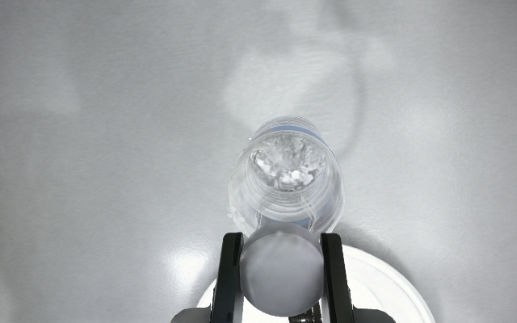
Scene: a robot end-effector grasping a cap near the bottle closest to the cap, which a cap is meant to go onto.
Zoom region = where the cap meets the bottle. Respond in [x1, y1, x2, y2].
[190, 120, 380, 310]
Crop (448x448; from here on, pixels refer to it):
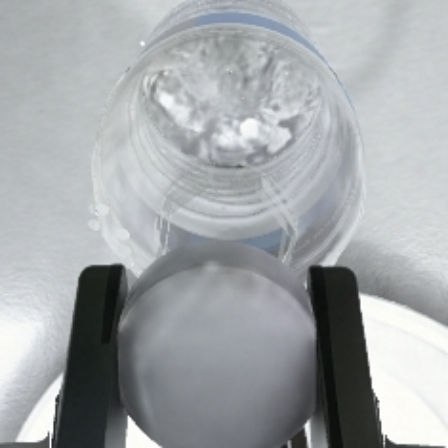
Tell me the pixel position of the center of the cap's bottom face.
(218, 332)
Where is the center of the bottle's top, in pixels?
(224, 247)
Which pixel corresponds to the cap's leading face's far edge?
(214, 424)
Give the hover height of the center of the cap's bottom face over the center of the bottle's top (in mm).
18.7
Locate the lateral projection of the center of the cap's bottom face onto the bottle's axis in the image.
(222, 289)
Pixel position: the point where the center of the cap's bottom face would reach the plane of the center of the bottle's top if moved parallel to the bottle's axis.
(221, 285)
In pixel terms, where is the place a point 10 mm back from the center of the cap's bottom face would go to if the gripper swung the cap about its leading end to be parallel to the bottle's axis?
(217, 363)
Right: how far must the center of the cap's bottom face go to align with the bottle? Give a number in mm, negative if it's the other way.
0.3
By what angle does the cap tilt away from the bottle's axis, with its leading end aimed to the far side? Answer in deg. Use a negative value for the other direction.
1.0
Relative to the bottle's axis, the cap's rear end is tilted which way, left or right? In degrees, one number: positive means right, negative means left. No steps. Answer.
0.3
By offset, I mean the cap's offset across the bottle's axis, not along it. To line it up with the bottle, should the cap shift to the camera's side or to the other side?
the camera's side
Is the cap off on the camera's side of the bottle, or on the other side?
the other side
